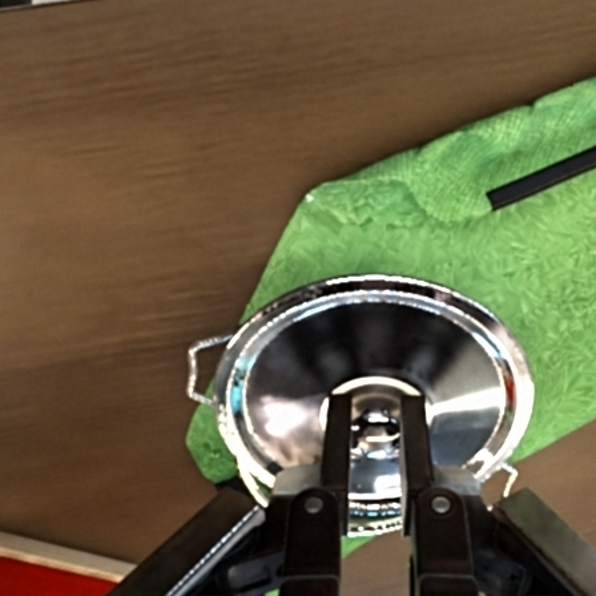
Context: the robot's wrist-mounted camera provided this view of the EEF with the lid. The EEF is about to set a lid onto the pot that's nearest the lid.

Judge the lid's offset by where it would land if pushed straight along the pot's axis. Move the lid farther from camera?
Yes
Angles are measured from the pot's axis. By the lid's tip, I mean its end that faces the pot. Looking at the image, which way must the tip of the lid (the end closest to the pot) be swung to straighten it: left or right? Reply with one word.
left
